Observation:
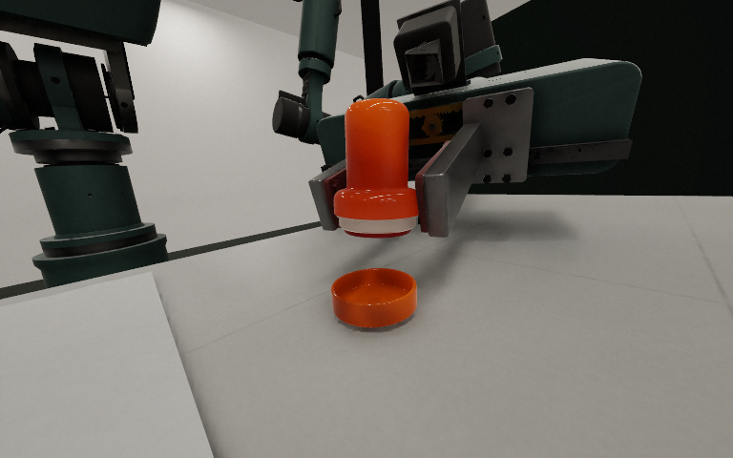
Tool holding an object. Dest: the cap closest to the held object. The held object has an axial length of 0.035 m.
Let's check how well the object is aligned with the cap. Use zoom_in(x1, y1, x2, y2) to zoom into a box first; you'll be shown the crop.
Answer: zoom_in(240, 20, 550, 330)
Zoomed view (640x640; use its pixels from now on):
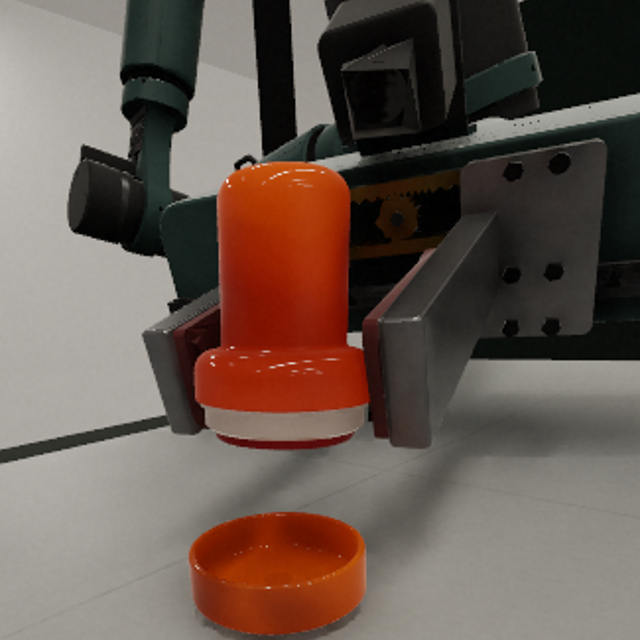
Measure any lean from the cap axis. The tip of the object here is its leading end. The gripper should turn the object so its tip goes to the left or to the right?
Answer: So the tip goes to the right.
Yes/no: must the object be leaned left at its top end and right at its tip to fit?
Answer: yes
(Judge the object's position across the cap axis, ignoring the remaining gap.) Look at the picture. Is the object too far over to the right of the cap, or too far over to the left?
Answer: right
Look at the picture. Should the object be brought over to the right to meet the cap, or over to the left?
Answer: left
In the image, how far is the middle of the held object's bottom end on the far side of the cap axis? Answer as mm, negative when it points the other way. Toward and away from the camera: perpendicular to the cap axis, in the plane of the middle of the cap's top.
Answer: 5.2
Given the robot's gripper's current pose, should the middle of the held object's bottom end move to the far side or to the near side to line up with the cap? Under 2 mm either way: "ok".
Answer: near side
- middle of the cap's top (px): (275, 543)
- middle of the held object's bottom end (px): (284, 433)
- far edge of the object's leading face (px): (282, 419)
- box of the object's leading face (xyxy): [209, 419, 359, 452]
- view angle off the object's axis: 77°
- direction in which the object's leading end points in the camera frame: [0.01, 0.98, 0.21]
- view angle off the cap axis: 66°
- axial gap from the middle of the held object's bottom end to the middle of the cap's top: 14.9 mm
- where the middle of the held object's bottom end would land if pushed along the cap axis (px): (290, 528)
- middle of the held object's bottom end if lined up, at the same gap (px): (268, 442)
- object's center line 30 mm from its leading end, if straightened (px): (270, 217)
